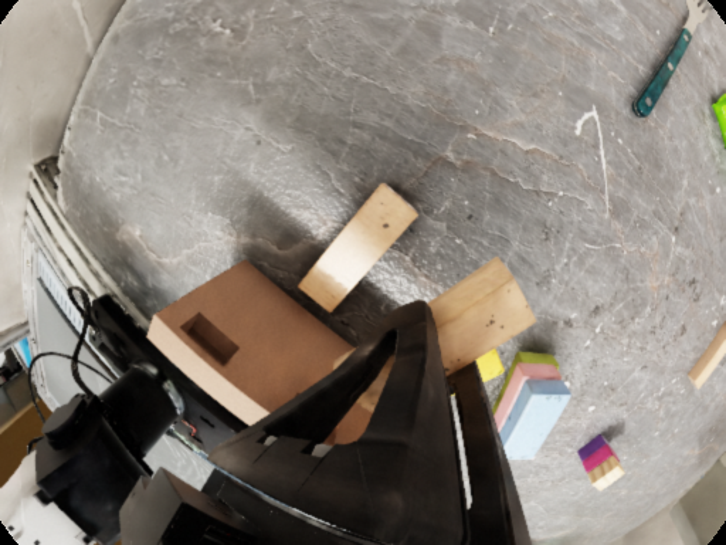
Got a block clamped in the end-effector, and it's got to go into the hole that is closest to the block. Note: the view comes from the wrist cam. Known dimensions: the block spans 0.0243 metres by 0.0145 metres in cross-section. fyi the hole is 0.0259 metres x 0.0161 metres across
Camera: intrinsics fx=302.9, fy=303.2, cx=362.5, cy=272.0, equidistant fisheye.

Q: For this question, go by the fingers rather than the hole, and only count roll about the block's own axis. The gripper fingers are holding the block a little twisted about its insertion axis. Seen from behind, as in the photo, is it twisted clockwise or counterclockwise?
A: Counterclockwise
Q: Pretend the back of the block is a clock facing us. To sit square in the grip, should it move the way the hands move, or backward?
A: It should move the way the hands move, 7°.
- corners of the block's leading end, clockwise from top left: [333, 360], [370, 386], [372, 413], [331, 388]
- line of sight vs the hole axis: 45 degrees
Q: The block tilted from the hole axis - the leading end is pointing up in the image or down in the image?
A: up
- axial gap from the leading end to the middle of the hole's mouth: 27.5 mm
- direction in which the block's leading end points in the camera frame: [-0.77, 0.56, 0.32]
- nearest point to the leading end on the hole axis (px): [350, 388]
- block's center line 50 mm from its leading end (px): [459, 327]
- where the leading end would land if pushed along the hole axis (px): [316, 417]
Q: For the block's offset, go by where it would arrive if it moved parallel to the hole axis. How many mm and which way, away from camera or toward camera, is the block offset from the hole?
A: 1.6 mm away from the camera.
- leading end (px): [353, 387]
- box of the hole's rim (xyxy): [285, 391, 340, 445]
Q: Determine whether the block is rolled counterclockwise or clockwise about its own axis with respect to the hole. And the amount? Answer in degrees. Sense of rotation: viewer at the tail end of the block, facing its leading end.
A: counterclockwise, 16 degrees
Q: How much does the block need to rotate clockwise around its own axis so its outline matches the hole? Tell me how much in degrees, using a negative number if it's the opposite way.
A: 16
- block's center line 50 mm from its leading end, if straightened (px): [441, 306]
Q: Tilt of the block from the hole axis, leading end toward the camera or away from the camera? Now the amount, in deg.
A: toward, 3 degrees
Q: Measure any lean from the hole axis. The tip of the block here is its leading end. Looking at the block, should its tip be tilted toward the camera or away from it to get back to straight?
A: away
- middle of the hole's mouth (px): [314, 418]
